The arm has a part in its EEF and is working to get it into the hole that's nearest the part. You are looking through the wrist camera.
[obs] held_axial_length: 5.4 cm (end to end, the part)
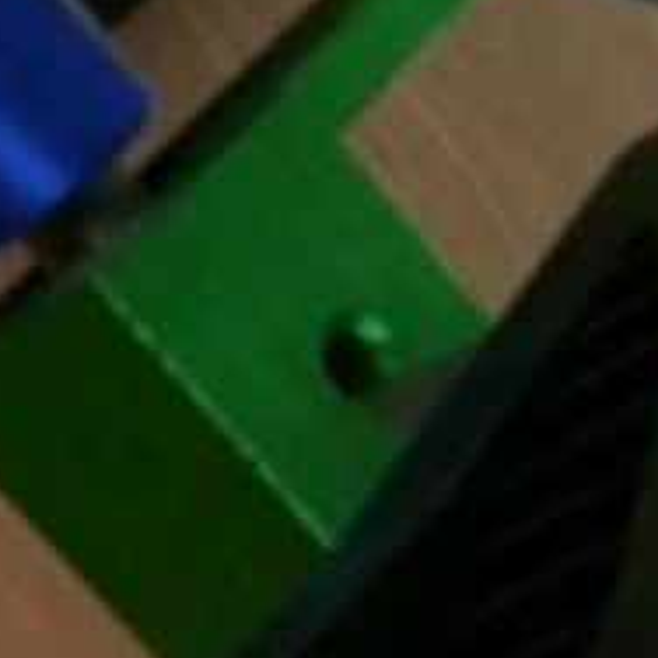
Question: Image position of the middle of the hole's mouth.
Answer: [358, 358]
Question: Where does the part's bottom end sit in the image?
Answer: [377, 418]
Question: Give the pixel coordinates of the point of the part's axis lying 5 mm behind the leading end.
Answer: [418, 399]
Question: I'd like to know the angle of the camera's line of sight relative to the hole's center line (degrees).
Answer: 42 deg
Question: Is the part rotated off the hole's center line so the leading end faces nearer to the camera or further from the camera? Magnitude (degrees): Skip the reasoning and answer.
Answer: Further, 1 deg
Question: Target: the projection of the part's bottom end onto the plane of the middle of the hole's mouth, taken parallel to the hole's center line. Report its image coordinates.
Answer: [312, 448]
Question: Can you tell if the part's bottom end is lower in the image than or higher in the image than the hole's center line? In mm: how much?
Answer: Lower, 4.9 mm
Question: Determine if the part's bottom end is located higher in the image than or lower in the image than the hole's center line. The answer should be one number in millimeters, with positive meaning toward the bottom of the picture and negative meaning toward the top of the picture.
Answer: 4.9
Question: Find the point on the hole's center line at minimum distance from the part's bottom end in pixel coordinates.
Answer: [421, 327]
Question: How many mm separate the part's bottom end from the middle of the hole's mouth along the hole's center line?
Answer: 8.1 mm
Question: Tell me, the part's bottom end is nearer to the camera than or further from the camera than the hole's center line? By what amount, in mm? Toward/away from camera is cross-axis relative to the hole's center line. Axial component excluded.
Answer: Nearer, 8.0 mm
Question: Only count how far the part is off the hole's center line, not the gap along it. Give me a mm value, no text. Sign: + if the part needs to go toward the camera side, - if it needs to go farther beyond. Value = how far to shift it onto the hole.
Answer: -8.0
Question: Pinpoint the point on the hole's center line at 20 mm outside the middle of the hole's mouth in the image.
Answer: [520, 279]
